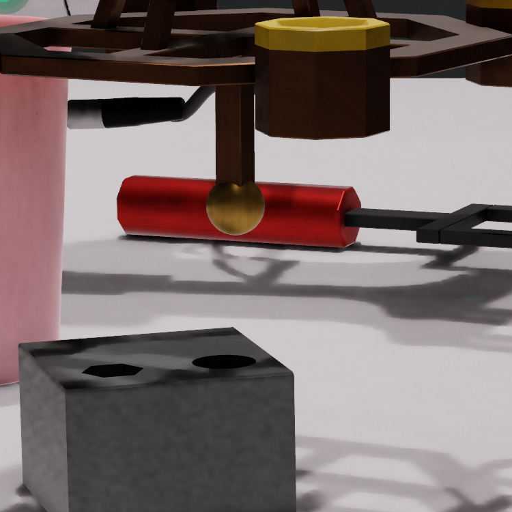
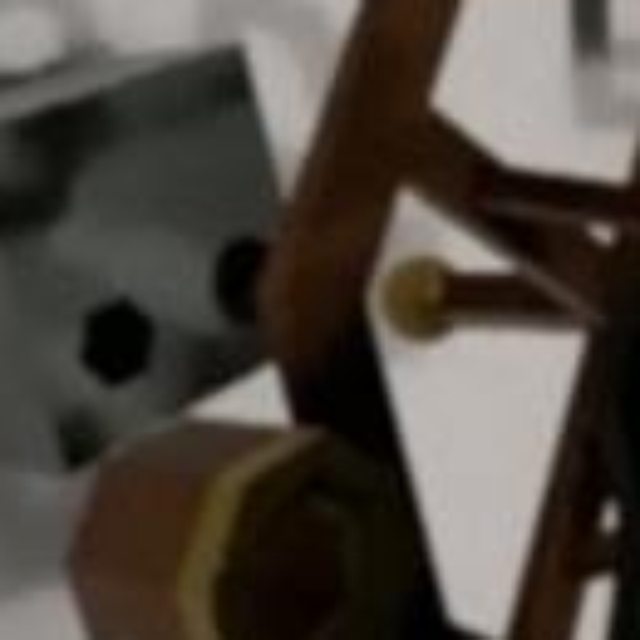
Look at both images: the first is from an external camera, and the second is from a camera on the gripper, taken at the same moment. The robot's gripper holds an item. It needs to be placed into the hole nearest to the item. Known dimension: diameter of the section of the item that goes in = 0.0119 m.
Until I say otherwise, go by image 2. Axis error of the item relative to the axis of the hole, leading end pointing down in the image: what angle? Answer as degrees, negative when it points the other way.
+1.2

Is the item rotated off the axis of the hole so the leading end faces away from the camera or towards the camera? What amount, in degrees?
0.6° towards

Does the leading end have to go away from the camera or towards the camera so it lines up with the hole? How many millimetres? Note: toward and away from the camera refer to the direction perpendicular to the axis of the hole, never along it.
3.2 mm towards

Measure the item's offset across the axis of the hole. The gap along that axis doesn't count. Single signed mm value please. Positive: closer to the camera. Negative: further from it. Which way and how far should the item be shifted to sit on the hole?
3.2

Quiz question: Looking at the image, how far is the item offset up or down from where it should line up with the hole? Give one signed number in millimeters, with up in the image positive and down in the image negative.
-1.5 mm

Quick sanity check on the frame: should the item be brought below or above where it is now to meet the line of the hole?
Above
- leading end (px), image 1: (235, 234)
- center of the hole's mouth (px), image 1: (224, 361)
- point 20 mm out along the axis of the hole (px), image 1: (221, 266)
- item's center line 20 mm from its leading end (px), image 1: (235, 137)
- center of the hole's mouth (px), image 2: (247, 280)
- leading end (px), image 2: (391, 298)
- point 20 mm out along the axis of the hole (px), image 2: (340, 284)
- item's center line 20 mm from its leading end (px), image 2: (504, 301)
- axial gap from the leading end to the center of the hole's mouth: 26.9 mm
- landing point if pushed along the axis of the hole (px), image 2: (263, 291)
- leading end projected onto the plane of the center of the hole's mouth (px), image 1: (238, 363)

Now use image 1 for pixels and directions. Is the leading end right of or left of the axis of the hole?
right

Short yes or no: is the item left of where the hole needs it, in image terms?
No

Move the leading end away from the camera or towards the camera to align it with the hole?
away

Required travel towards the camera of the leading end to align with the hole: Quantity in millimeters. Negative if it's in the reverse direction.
-2.0
